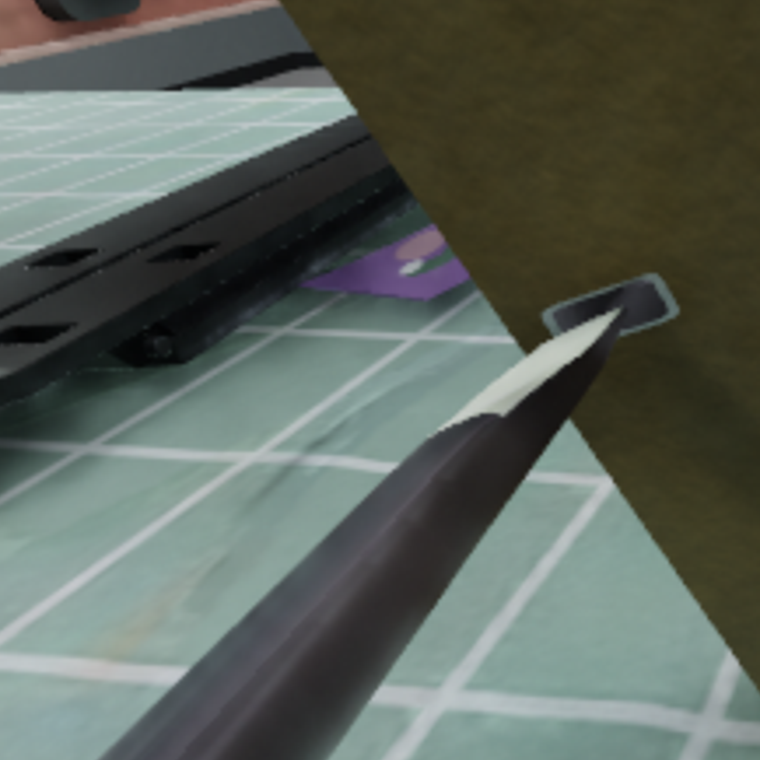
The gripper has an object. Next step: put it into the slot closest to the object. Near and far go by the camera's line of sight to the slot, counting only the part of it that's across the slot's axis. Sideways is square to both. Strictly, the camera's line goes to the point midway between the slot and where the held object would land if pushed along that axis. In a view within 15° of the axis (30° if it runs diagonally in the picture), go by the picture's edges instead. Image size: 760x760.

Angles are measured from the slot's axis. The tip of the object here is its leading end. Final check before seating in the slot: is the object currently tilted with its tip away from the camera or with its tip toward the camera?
It is tilted with its tip 18° away from the camera.
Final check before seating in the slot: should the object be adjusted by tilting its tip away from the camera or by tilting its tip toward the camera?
It should be adjusted by tilting its tip 18° toward the camera.
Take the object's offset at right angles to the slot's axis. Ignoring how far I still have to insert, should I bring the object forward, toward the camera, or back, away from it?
I should bring it forward.
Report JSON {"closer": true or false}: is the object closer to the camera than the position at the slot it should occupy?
{"closer": false}
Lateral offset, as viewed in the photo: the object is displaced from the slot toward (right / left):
Left
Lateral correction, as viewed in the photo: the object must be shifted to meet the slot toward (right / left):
Right
